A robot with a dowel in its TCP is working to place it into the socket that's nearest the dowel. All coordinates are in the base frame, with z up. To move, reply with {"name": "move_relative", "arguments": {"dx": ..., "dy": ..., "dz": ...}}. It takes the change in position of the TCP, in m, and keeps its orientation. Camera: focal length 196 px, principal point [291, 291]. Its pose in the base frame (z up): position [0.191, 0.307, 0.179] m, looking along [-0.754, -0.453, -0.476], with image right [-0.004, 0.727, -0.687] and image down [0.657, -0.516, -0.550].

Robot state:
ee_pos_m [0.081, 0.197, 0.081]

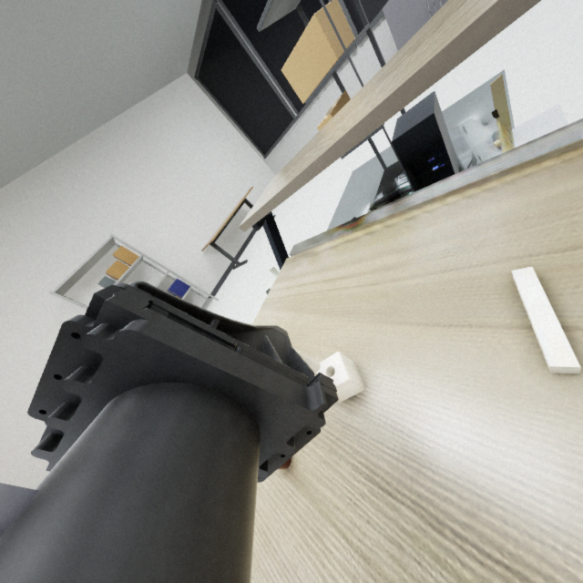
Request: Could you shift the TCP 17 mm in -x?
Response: {"name": "move_relative", "arguments": {"dx": -0.017, "dy": 0.000, "dz": 0.000}}

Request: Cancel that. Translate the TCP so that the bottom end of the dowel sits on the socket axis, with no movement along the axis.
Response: {"name": "move_relative", "arguments": {"dx": 0.000, "dy": 0.004, "dz": 0.000}}
